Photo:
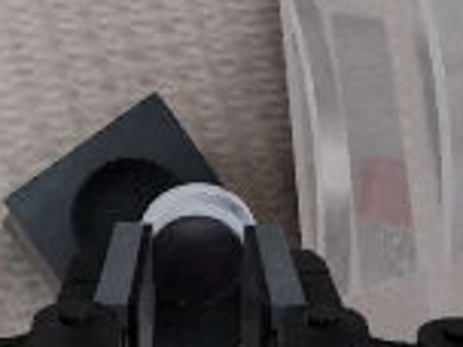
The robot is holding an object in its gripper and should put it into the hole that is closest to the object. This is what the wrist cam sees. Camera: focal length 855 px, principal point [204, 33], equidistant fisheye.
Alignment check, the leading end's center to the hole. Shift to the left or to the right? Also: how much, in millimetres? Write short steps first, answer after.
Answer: Leading end at [198, 235], hole at [131, 219]
Gap along the axis ≈ 10.0 mm
Pushed straight in, it lands at [197, 229]
Its miss has a component of 65.7 px to the right
Scale that way ≈ 4.81 px/mm
Offset = 65.7 / 4.81 = 13.7 mm
So: 13.7 mm left

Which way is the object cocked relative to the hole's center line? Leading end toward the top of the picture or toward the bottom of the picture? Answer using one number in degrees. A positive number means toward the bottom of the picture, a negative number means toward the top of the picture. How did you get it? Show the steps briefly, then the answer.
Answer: Leading end at [198, 235]
10 mm back along its center line: [198, 259]
If it were straight, that would be at [198, 241]
The difference has a component of 18.0 px toward the bottom of the picture
At about 5.29 px/mm, that's 18.0 / 5.29 = 3.4 mm
Its rear end leans asin(3.4 / 10) = 20° that way, so its leading end points toward the top of the picture
So: -20

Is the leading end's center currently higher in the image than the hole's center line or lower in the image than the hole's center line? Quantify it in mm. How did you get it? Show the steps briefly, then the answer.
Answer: Leading end at [198, 235], hole at [131, 219]
Gap along the axis ≈ 10.0 mm
Pushed straight in, it lands at [197, 229]
Its miss has a component of 9.5 px toward the bottom of the picture
Scale that way ≈ 4.74 px/mm
Offset = 9.5 / 4.74 = 2.0 mm
So: 2.0 mm lower

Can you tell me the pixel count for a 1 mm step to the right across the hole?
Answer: 4.8

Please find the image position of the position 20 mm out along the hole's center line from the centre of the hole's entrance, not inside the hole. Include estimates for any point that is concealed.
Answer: [124, 230]
